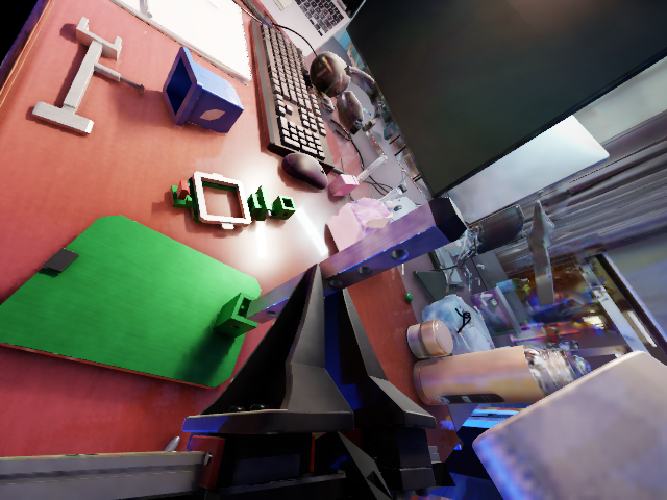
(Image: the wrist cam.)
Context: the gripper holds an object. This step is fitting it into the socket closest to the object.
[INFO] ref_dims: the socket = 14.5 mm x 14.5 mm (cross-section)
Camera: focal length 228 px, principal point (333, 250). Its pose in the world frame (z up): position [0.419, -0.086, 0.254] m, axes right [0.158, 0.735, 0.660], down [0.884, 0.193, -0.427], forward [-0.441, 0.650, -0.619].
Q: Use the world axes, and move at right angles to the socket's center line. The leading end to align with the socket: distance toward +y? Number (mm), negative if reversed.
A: 3.6
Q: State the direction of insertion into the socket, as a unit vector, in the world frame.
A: [0.00, 0.00, -1.00]
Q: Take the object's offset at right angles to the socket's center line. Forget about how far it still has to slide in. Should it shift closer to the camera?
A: No
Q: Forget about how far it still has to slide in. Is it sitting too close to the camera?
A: Yes
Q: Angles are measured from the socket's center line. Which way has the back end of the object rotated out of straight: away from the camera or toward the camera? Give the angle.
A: Away from the camera, 4°
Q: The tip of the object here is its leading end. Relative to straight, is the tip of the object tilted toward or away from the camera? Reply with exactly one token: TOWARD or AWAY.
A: TOWARD
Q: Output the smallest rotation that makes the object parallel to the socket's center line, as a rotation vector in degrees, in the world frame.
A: [4, 0, 0]
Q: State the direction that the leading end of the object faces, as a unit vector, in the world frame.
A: [0.00, -0.07, -1.00]
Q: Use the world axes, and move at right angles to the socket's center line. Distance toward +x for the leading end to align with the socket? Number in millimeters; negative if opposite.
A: -8.2
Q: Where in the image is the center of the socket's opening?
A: (249, 309)
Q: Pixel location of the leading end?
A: (254, 313)
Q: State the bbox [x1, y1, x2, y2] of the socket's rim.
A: [237, 297, 259, 321]
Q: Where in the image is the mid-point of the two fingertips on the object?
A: (323, 274)
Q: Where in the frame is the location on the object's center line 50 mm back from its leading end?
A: (293, 294)
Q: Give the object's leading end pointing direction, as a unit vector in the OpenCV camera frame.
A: [-0.71, 0.41, 0.57]
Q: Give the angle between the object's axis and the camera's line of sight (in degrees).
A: 32 degrees
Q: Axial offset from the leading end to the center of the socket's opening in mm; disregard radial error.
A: 18.3 mm
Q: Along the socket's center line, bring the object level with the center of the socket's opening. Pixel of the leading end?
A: (244, 319)
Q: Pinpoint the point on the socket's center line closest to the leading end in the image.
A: (258, 303)
